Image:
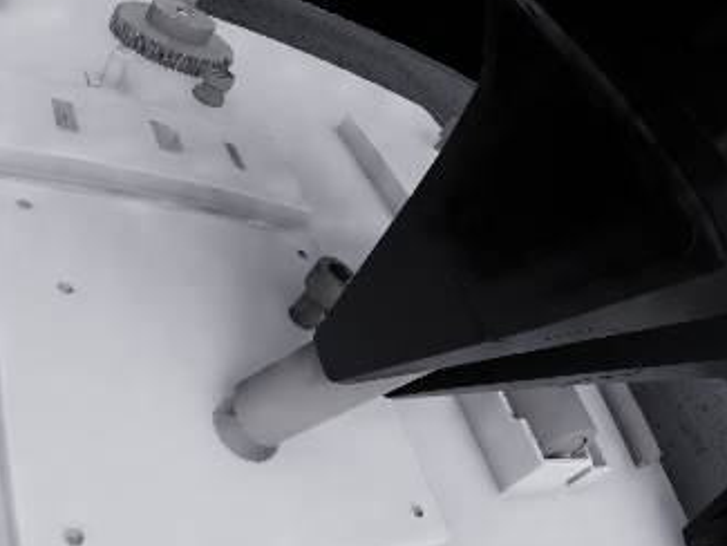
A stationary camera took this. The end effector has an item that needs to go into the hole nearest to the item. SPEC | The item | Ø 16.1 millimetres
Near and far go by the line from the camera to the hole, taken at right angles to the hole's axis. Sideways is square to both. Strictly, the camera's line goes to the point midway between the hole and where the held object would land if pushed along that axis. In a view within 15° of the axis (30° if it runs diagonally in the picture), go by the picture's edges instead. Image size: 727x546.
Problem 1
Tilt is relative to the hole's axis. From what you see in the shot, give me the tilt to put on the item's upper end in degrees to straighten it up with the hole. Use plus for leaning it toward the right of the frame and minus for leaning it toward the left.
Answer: -16°

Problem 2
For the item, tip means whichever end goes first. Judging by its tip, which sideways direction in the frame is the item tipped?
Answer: Left
